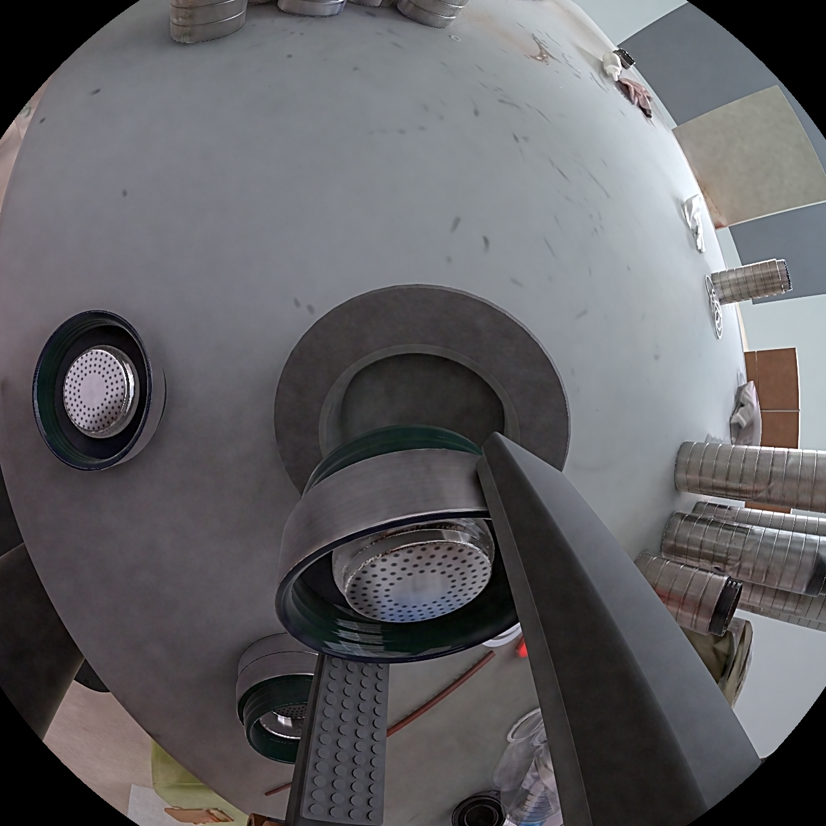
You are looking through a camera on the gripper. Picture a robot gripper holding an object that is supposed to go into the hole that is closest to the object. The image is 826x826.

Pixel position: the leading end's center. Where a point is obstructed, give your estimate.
(402, 507)
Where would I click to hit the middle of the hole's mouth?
(416, 447)
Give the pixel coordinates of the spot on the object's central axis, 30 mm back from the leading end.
(420, 589)
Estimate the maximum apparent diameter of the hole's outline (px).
186 px
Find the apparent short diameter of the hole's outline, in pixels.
166 px
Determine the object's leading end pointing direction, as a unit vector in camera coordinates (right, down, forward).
[-0.17, -0.47, 0.87]
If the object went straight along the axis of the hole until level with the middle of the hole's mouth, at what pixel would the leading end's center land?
(408, 481)
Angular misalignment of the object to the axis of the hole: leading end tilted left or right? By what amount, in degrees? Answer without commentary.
Left, 17°
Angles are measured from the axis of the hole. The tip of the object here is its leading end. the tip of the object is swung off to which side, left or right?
left
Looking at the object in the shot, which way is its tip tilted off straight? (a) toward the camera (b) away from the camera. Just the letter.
a
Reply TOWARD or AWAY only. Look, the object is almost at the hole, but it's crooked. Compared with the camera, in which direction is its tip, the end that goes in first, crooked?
TOWARD
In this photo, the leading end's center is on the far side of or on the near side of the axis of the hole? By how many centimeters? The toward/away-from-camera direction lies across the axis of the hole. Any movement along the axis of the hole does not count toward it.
Far side, 1.4 cm
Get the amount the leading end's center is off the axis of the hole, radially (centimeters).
1.4 cm
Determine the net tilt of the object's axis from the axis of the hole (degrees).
17°
